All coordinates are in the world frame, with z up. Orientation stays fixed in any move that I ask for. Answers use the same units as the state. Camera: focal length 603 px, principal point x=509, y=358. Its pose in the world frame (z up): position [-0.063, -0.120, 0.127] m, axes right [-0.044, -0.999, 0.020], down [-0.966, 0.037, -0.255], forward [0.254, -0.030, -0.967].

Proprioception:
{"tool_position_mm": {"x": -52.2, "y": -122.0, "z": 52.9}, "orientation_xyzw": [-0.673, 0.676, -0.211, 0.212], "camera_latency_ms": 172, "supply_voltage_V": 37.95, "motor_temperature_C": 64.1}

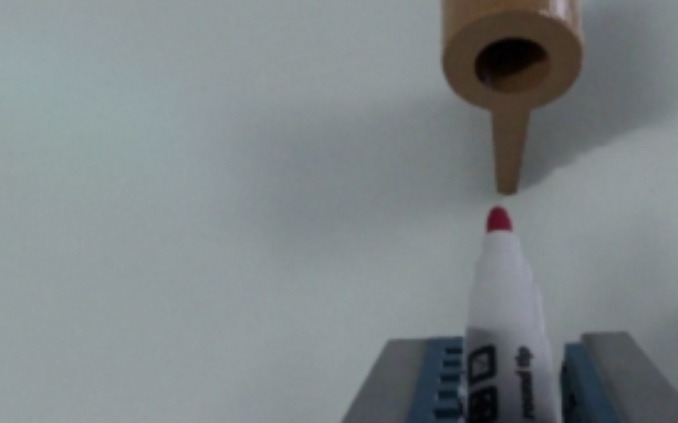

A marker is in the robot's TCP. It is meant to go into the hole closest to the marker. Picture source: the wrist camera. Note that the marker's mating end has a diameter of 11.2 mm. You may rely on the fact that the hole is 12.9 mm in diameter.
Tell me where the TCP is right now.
{"x": -52.2, "y": -122.0, "z": 52.9}

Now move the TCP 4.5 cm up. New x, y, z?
{"x": -52.2, "y": -122.0, "z": 97.9}
